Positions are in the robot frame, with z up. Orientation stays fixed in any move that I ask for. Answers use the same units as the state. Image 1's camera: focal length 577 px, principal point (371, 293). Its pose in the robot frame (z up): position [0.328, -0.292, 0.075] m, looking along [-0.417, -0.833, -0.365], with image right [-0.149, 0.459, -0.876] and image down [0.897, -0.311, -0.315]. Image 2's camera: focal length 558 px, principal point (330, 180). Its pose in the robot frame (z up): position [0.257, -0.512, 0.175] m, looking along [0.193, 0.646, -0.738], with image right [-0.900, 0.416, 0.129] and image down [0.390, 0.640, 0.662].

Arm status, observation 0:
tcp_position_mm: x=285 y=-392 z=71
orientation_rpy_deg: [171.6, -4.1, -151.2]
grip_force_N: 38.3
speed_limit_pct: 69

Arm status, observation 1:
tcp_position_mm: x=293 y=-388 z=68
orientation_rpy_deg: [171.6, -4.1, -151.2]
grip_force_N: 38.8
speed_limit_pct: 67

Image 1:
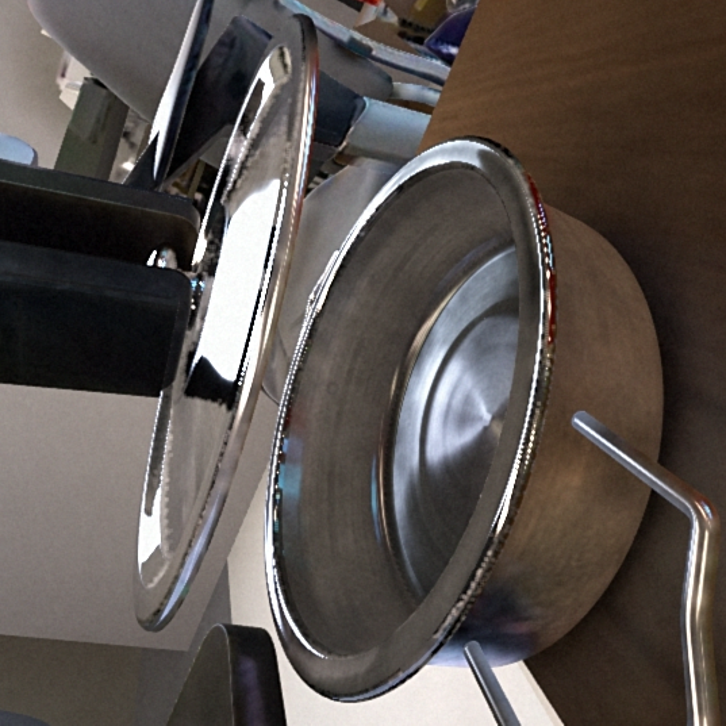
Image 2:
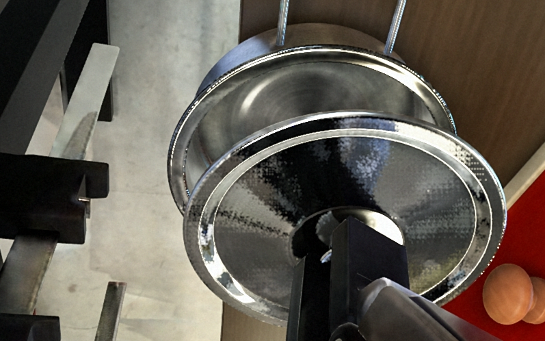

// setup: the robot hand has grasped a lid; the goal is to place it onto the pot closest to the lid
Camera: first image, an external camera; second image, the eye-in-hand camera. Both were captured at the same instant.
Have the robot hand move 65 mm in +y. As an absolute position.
x=293 y=-323 z=68
